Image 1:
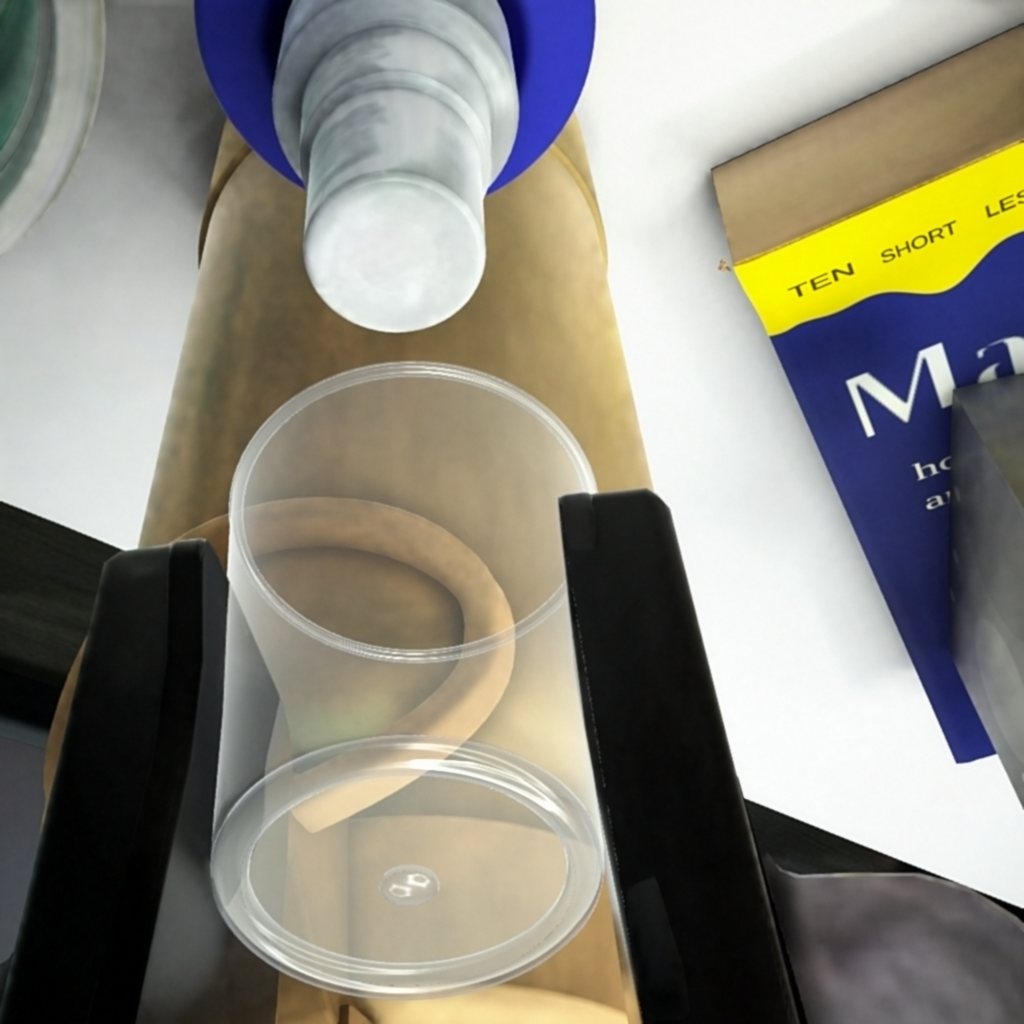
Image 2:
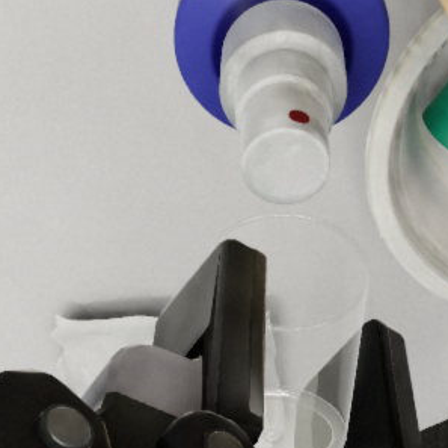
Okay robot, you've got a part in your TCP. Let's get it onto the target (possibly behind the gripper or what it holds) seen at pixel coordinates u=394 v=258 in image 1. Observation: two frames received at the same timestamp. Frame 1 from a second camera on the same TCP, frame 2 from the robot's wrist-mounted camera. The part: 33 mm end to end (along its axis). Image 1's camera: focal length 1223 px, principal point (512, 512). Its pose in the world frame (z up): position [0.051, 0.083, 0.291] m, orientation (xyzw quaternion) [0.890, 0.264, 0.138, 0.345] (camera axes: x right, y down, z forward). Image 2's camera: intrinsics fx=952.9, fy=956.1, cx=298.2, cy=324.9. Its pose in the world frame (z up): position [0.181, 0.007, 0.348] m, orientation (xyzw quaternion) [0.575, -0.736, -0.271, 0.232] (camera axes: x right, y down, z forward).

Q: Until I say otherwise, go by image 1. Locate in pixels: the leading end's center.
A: (416, 521)
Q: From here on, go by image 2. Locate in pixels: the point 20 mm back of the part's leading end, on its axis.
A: (278, 366)
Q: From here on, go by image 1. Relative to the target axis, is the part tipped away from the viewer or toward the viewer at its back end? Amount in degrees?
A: 8° toward
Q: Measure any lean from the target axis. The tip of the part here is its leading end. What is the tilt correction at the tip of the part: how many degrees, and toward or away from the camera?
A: 8° toward the camera
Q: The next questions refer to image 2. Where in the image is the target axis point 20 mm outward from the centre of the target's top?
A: (287, 229)
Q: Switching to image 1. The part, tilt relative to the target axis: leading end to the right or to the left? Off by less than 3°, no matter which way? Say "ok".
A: ok
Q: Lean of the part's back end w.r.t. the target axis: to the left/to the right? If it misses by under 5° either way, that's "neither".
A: neither
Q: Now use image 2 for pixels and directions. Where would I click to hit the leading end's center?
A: (286, 273)
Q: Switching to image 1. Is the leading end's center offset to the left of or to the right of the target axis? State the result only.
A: right
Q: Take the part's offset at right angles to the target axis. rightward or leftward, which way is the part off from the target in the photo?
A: rightward
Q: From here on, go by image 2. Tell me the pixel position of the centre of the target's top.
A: (285, 168)
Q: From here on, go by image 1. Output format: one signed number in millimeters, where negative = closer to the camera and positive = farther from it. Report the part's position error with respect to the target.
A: 1.1
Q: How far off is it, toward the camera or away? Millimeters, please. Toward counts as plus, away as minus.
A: -1.1 mm
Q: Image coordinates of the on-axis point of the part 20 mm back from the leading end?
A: (412, 712)
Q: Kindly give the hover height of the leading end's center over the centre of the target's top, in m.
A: 0.0349
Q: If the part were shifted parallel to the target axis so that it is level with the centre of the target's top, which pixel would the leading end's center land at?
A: (413, 268)
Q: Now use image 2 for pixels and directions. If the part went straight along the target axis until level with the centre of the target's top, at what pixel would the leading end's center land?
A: (283, 159)
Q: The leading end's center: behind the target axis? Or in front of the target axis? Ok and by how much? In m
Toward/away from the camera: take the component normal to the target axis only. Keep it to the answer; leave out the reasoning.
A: 0.0020 m in front
